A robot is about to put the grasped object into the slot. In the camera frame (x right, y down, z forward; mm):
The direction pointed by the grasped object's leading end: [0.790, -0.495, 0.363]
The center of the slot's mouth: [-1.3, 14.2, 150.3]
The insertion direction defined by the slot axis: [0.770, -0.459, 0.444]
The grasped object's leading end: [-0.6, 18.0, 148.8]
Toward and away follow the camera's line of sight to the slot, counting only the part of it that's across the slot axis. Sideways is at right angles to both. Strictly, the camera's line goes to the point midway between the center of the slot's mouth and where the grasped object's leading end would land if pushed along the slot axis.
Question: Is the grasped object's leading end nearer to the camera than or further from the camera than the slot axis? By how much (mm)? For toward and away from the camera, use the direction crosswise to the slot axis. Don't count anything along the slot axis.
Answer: 0.4 mm nearer
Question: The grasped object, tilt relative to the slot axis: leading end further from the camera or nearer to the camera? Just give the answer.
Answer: nearer
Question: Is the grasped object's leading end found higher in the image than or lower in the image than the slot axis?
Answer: lower
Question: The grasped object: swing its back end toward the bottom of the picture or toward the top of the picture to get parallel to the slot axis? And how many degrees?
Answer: 1° up
